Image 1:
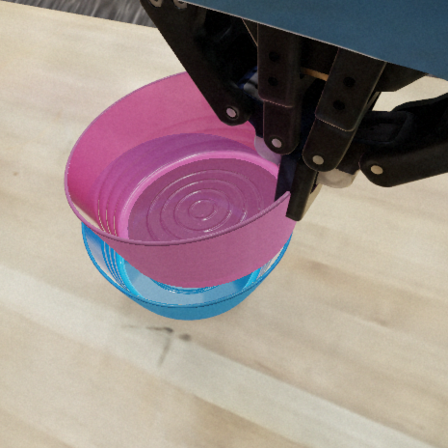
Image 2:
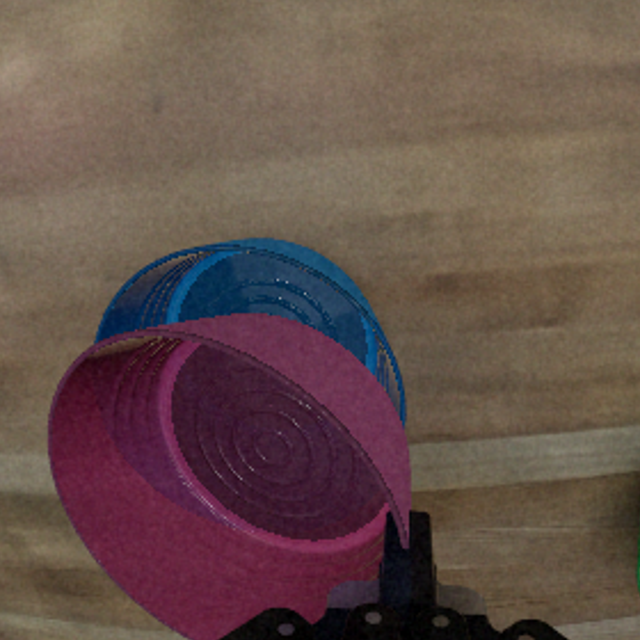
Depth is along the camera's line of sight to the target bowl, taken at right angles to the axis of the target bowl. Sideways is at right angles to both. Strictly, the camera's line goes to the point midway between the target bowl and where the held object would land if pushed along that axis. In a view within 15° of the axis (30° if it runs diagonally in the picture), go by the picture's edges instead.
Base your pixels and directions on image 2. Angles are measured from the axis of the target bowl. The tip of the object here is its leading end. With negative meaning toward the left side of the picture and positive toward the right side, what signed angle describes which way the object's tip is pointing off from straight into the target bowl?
+12°
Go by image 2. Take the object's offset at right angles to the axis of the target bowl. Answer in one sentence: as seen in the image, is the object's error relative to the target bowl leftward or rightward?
Its error is rightward.
